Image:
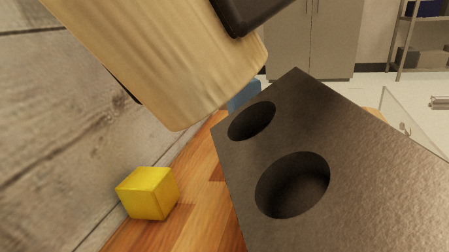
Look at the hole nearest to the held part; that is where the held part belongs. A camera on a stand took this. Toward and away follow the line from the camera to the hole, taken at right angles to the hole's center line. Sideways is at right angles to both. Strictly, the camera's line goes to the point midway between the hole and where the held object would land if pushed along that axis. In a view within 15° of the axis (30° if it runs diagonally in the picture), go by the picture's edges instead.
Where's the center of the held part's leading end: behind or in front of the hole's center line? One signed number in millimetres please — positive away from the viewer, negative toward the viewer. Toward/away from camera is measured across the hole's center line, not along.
-2.5
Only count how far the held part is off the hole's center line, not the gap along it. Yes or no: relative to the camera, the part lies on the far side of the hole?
No
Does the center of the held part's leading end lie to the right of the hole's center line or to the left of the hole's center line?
Left
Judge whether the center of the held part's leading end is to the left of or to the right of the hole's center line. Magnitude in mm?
Left, 1.4 mm
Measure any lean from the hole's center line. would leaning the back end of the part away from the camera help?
no
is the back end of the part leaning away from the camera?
yes
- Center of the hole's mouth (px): [289, 182]
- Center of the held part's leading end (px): [217, 91]
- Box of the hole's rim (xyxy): [254, 151, 330, 218]
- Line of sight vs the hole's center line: 45 degrees
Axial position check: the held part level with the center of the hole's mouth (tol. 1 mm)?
No
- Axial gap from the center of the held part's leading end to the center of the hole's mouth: 39.8 mm
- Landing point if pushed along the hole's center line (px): [289, 189]
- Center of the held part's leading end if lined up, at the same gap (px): [219, 84]
